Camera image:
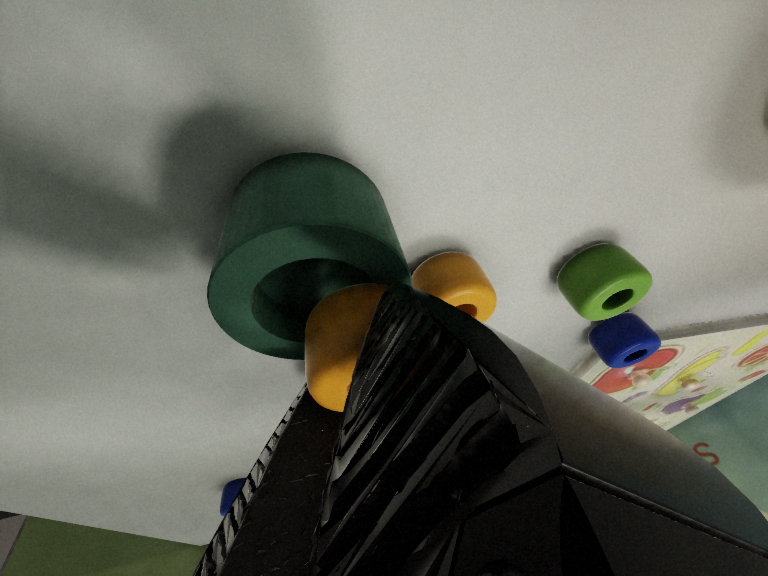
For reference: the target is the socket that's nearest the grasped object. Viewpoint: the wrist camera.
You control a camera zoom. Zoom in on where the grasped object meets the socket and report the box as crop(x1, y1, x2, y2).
crop(160, 140, 480, 460)
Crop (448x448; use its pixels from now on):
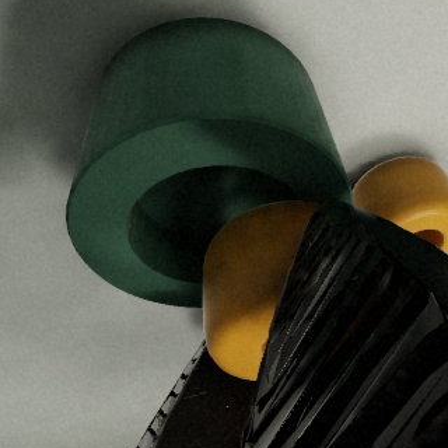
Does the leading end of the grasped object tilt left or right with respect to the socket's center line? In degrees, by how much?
Right, 0.7°
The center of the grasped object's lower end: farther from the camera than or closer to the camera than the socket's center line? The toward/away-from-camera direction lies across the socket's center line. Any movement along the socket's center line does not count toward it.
Farther
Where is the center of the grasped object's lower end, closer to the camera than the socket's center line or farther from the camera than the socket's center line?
Farther
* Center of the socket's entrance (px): (220, 232)
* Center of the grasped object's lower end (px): (282, 248)
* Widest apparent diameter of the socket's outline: 179 px
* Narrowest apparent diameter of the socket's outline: 118 px
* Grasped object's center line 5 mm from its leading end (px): (286, 271)
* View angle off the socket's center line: 48.3°
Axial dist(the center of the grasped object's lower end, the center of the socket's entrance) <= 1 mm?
Yes
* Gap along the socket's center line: 0.2 mm
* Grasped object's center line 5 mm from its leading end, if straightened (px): (286, 271)
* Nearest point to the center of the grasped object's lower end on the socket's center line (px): (220, 233)
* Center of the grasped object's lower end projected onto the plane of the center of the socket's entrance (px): (282, 247)
